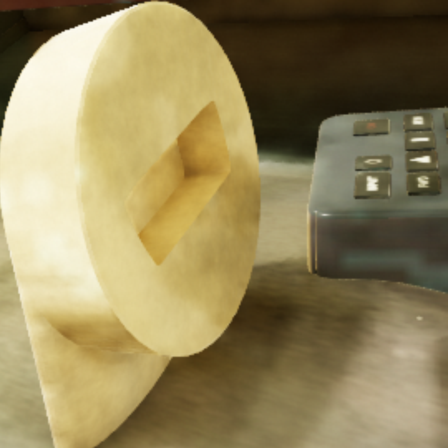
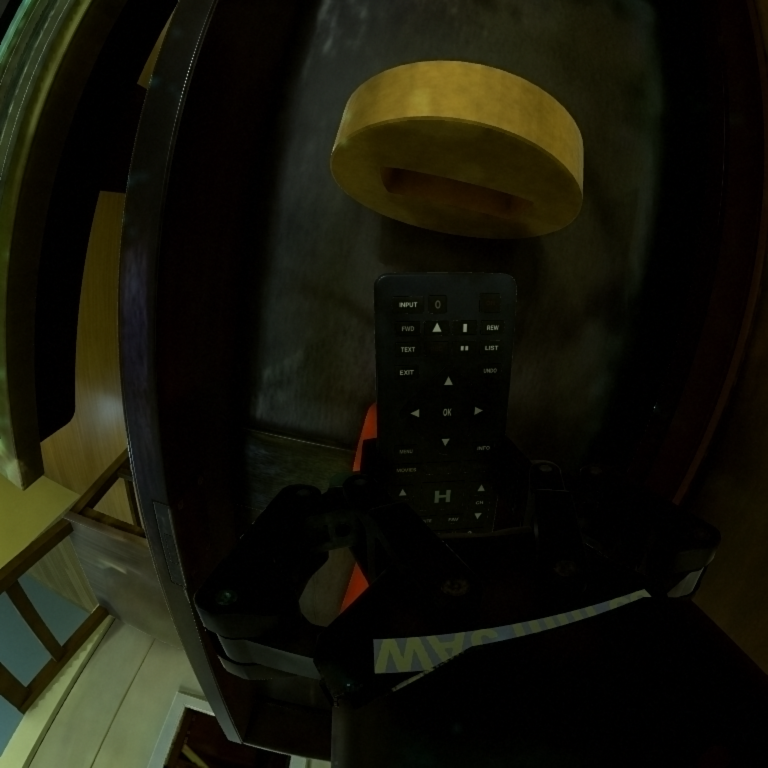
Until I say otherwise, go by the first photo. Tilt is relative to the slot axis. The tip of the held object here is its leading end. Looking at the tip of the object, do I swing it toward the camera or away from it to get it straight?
Away
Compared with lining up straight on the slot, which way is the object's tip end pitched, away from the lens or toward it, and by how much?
Toward the lens, 16°
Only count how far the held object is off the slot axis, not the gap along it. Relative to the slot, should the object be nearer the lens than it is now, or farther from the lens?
Nearer
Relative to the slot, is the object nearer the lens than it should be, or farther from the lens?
Farther
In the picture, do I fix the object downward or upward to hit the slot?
Fix it upward in the picture.
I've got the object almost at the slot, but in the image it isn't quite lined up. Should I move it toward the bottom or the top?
top
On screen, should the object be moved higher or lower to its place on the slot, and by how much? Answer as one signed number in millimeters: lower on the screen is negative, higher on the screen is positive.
+7.0 mm
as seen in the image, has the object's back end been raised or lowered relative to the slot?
it's been lowered.
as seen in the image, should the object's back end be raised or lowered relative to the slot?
it should be raised.
